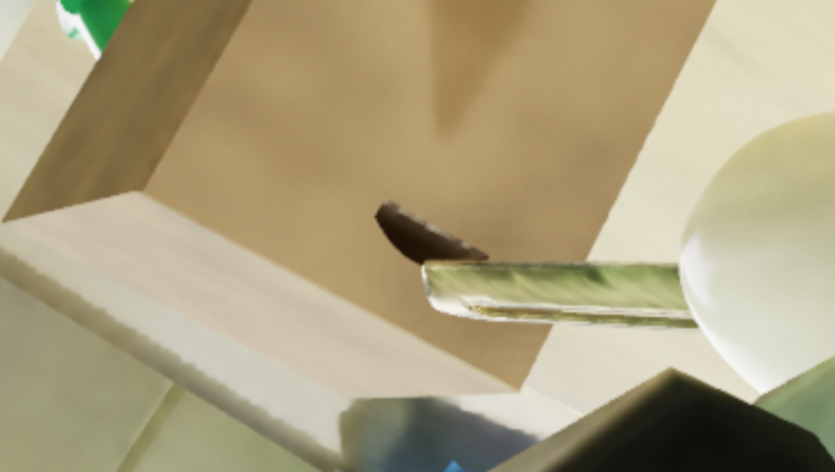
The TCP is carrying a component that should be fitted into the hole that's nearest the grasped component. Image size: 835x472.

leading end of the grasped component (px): [439, 305]
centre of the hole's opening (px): [428, 245]
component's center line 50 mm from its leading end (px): [700, 288]
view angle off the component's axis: 20.7°
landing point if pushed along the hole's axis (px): [403, 309]
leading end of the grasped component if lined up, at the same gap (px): [464, 240]
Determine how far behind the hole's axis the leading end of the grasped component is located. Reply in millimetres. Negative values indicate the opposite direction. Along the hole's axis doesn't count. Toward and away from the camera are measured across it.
-3.0
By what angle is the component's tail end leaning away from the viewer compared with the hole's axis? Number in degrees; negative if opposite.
-0.4
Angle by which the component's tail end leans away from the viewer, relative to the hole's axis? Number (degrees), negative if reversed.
-0.4
